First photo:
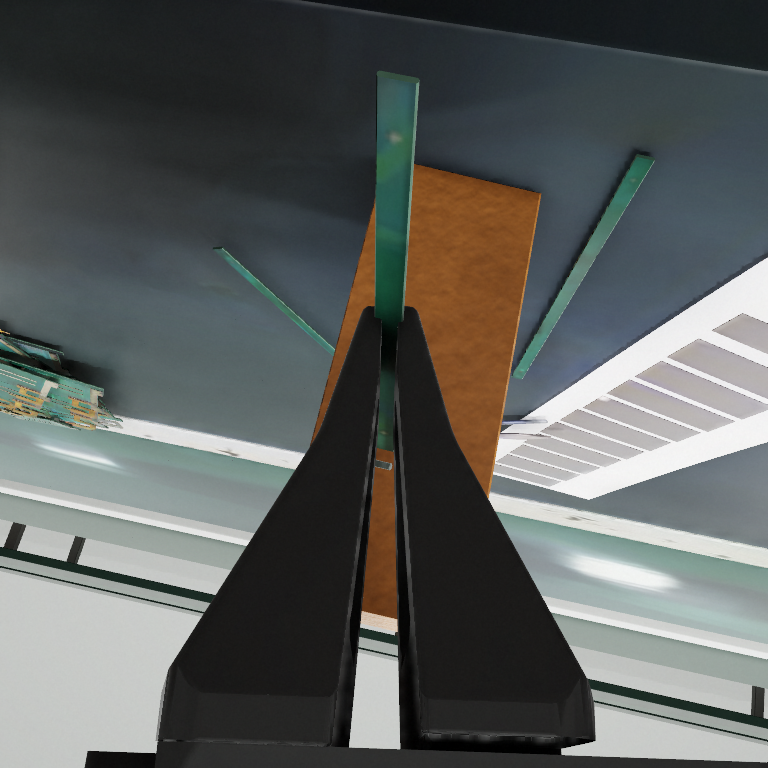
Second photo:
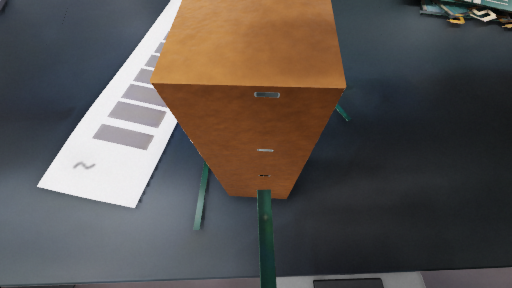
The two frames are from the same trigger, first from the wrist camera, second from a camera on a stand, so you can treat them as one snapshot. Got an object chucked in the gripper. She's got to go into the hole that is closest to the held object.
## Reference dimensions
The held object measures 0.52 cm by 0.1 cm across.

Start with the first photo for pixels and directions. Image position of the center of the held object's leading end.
[384, 447]
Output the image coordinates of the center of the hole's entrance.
[379, 464]
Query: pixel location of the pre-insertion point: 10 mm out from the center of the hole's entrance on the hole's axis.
[382, 454]
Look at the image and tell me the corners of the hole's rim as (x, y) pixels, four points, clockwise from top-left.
[369, 458], [391, 463], [389, 469], [367, 464]
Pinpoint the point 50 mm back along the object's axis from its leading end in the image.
[388, 338]
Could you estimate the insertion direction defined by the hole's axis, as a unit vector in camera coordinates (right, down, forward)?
[-0.08, 0.34, 0.94]
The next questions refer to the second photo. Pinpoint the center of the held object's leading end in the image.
[263, 189]
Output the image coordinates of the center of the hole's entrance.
[265, 150]
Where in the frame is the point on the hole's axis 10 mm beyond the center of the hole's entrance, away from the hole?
[264, 173]
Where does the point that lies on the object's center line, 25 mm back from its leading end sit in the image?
[267, 267]
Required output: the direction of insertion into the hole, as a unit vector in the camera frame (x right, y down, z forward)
[0.06, -0.89, 0.45]
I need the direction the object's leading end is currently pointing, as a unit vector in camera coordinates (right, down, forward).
[-0.04, -0.94, 0.34]
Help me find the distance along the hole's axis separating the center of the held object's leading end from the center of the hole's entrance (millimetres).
16.1 mm
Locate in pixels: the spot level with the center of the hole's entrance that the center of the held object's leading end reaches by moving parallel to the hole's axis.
[265, 150]
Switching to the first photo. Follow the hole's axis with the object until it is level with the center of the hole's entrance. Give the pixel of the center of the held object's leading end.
[379, 464]
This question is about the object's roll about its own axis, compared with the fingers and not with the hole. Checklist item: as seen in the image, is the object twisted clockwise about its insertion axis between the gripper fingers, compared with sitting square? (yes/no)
Yes
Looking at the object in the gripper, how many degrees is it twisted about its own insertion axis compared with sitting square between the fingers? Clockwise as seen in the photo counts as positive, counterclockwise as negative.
13°
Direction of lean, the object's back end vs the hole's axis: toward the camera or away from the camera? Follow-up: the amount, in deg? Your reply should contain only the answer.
Away, 7°
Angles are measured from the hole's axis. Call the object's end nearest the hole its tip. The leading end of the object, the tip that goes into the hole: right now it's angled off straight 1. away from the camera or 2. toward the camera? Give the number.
2
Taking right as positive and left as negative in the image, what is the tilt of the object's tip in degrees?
6°
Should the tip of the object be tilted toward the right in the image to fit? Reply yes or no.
no
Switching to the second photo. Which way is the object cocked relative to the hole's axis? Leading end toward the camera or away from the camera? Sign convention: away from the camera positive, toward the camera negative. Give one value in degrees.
-7
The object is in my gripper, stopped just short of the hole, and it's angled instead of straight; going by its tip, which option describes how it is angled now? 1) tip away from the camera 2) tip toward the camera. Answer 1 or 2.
2
